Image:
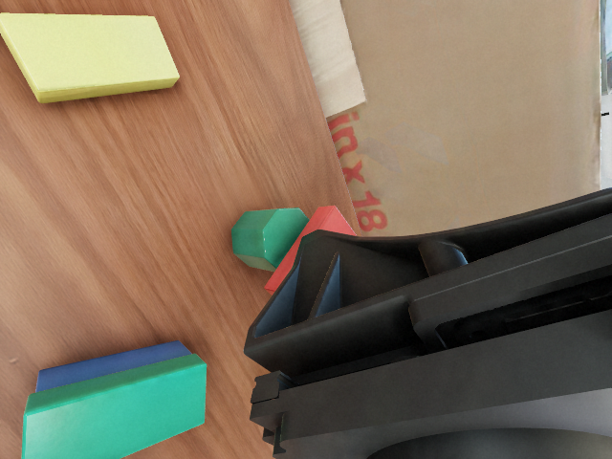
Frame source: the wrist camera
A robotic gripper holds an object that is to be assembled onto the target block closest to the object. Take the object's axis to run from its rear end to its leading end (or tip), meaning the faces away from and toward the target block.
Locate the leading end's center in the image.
(306, 259)
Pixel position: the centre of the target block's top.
(291, 239)
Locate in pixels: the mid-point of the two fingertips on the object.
(325, 250)
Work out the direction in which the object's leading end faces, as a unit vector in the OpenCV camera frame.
[-0.66, 0.00, 0.75]
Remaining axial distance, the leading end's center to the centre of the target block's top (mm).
4.5 mm
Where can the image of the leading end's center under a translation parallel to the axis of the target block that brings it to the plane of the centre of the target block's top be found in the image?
(301, 258)
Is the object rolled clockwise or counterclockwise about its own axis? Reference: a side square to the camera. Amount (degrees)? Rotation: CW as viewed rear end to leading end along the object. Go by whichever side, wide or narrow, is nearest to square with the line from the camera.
Clockwise, 33°
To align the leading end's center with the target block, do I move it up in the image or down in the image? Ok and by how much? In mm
Up, 10.4 mm
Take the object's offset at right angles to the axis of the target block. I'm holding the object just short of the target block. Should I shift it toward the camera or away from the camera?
I should shift it toward the camera.
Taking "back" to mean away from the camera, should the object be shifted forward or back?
forward
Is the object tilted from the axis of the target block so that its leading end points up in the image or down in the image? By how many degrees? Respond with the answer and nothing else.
Down, 1°
